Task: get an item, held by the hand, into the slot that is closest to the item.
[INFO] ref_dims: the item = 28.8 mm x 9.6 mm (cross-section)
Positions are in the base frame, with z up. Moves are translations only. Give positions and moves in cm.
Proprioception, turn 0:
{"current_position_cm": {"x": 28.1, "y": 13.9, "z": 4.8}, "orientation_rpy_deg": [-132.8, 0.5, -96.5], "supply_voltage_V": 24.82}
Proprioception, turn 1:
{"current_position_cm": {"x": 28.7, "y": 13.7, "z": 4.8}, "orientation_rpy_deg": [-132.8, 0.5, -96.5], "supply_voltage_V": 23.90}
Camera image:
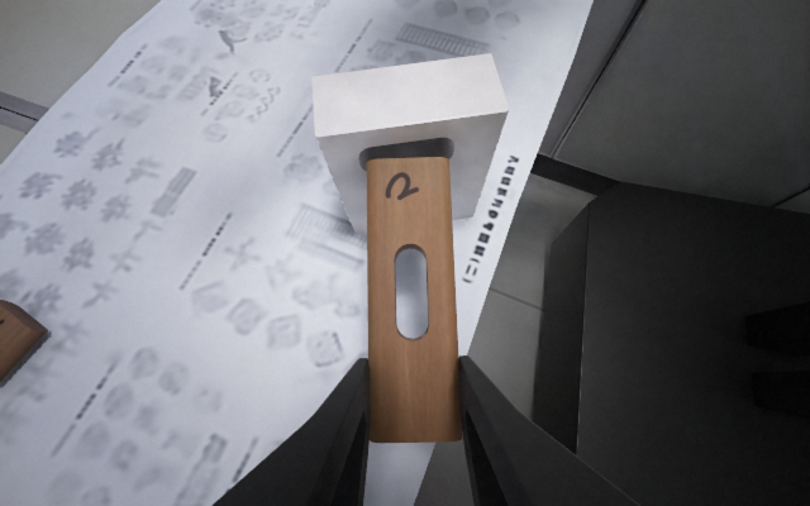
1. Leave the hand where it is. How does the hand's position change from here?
{"x": 0.0, "y": 0.0, "z": 0.0}
